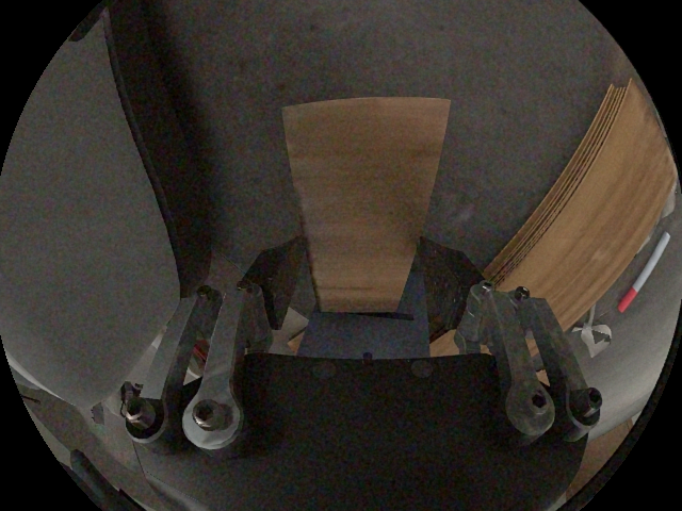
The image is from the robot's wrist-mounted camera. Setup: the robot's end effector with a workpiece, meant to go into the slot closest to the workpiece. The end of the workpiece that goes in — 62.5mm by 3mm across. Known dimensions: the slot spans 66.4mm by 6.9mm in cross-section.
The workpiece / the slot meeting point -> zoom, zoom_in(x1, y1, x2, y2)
zoom_in(160, 100, 500, 440)
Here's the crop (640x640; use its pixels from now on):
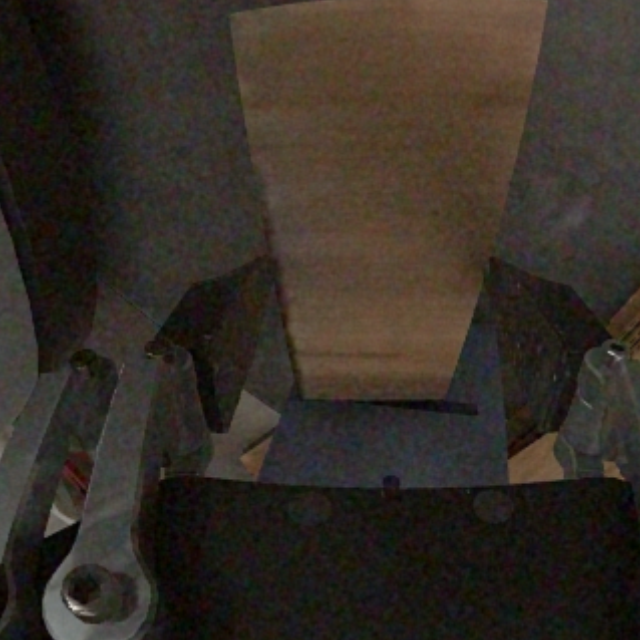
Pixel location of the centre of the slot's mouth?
[402, 402]
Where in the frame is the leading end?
[371, 399]
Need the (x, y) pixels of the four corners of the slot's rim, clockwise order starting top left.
[328, 386], [478, 404], [478, 416], [325, 398]
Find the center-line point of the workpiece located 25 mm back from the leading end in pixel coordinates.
[374, 368]
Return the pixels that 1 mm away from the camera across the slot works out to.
1.7
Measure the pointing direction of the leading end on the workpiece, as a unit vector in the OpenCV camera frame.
[0.02, 0.66, 0.75]
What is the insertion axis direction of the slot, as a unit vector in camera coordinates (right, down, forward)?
[0.00, 0.83, 0.56]
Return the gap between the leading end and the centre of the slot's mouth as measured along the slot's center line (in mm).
1.3
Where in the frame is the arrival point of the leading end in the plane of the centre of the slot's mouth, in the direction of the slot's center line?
[371, 401]
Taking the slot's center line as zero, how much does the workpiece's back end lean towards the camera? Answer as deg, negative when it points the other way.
+14
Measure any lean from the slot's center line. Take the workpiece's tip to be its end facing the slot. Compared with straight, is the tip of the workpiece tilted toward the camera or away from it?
The tip is tilted 14° away from the camera.
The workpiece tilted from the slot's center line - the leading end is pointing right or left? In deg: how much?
1 degree left
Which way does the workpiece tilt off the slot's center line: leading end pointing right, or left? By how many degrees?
1 degree left
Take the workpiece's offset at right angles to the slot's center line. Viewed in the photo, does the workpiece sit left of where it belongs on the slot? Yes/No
Yes
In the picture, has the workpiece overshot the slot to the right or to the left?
It has overshot to the left.
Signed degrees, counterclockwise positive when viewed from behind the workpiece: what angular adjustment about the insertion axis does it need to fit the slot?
-9
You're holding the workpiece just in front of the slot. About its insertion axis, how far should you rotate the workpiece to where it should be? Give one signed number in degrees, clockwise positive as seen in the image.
+9°
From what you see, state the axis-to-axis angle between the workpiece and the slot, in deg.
14
